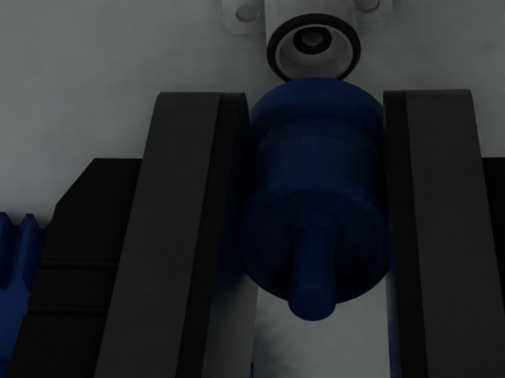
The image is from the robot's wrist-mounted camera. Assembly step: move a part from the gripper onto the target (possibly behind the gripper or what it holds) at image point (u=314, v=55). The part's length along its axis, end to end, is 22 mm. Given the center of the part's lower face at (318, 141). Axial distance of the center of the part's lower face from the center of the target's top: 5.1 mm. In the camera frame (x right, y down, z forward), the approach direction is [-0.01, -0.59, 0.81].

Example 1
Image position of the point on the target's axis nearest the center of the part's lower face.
(317, 92)
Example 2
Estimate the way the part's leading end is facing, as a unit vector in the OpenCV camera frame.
[0.09, -0.44, 0.89]
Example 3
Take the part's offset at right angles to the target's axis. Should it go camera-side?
Yes.
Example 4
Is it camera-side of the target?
No.
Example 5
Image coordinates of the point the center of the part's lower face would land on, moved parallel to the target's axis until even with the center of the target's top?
(314, 103)
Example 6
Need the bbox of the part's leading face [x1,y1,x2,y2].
[241, 74, 396, 205]
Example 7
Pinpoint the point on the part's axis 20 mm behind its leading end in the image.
(312, 290)
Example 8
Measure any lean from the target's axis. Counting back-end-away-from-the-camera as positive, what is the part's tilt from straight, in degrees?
-10 degrees
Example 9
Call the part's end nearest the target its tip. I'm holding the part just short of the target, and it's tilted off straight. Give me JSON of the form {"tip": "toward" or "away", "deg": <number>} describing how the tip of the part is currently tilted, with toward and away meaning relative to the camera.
{"tip": "away", "deg": 10}
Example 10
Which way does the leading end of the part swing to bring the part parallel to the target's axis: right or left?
left
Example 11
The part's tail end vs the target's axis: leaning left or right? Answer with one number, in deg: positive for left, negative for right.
4
